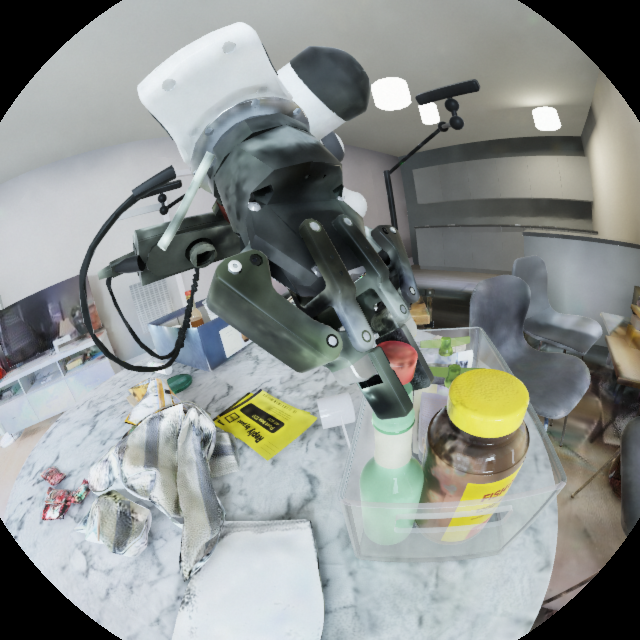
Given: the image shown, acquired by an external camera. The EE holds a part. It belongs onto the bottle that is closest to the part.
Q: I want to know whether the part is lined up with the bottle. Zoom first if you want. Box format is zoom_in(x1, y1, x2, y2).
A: zoom_in(360, 320, 460, 420)
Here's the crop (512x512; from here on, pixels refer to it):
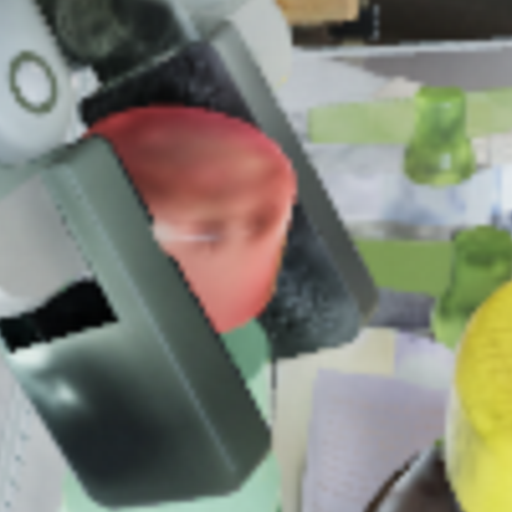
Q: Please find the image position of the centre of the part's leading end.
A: (167, 266)
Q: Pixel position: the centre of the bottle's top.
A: (170, 347)
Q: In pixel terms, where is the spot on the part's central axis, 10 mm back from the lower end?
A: (177, 187)
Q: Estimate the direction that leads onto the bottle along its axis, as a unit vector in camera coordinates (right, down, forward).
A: [0.16, 0.93, 0.33]
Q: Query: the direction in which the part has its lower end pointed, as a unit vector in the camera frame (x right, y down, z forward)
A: [0.04, 0.90, 0.44]
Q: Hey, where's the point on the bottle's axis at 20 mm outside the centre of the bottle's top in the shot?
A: (164, 187)
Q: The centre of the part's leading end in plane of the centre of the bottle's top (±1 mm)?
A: No
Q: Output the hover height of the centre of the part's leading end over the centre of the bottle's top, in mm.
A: 10.4
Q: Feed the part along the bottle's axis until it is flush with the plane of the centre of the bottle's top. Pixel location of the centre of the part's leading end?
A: (169, 346)
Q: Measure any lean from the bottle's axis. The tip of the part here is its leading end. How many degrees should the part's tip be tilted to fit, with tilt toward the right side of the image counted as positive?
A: 8.0°
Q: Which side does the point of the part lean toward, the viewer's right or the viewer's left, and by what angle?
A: The viewer's left, 8.0°
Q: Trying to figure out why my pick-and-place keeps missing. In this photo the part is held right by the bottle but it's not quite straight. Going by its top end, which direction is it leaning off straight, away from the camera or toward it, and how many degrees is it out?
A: Toward the camera, 5.0°
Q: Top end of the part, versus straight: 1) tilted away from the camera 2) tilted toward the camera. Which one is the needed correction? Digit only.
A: 1
